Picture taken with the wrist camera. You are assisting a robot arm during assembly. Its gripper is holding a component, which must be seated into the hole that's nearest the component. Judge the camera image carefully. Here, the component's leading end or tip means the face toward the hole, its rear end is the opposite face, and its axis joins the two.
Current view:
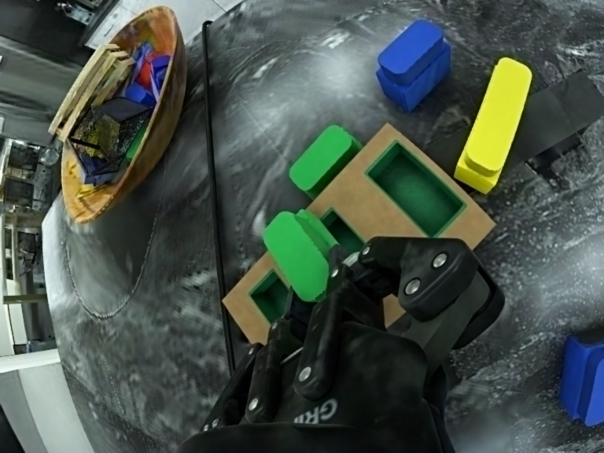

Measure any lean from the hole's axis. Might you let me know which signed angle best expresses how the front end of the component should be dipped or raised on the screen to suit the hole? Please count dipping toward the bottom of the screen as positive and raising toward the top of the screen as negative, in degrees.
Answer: -9°

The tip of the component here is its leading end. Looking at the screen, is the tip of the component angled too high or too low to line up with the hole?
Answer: Too low

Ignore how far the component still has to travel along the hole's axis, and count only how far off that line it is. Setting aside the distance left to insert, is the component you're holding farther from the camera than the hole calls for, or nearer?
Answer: Farther

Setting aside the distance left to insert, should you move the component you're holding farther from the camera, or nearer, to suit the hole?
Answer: Nearer

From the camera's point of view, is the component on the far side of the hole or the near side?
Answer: The far side

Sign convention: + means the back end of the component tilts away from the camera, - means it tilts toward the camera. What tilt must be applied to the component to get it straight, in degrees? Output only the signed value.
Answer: -7

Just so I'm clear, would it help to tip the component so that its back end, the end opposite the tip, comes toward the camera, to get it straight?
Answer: Yes

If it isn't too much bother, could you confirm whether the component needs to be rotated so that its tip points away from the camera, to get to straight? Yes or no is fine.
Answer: Yes
